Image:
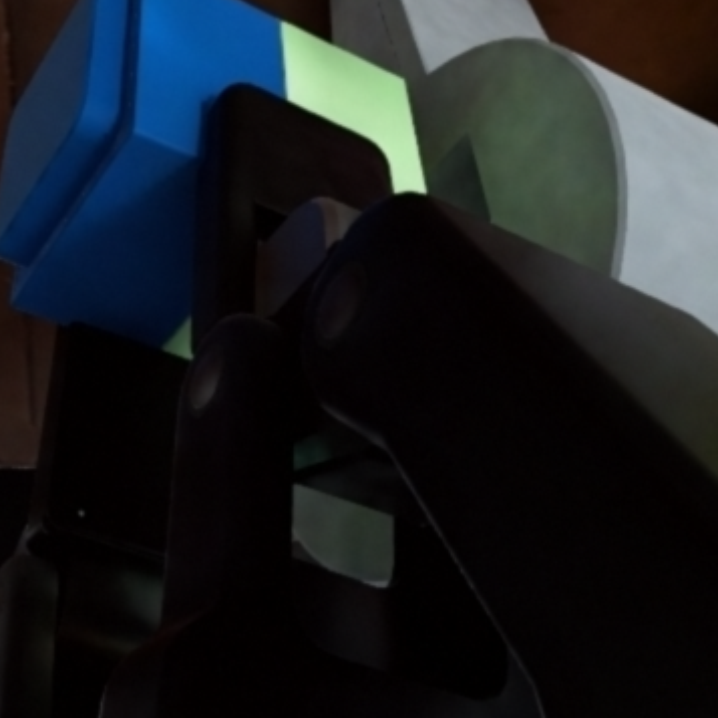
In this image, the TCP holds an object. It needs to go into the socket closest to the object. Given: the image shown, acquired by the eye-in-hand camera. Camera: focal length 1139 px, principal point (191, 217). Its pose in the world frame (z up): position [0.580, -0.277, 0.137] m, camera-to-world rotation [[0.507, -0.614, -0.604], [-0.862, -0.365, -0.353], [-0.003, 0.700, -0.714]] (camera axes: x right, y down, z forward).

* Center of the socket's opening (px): (410, 295)
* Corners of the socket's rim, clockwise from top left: (468, 130), (517, 319), (351, 462), (330, 277)
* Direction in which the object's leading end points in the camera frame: [0.87, 0.34, 0.35]
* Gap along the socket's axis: 10.5 mm
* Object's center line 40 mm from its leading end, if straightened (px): (62, 124)
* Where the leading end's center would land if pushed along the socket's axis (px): (410, 266)

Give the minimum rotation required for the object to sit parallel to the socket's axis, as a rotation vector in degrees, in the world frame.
[-1, 0, 1]

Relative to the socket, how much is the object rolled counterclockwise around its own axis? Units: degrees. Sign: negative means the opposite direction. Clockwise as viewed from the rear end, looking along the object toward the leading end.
-1

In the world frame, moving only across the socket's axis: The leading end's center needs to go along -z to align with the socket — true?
No

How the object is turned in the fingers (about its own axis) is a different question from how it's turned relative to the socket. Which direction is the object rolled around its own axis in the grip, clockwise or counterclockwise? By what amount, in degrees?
Clockwise, 1°

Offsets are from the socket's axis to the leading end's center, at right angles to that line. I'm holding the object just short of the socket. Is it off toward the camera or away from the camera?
It's off away from the camera.

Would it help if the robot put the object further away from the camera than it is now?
No

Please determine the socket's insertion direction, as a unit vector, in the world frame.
[0.03, -1.00, 0.00]
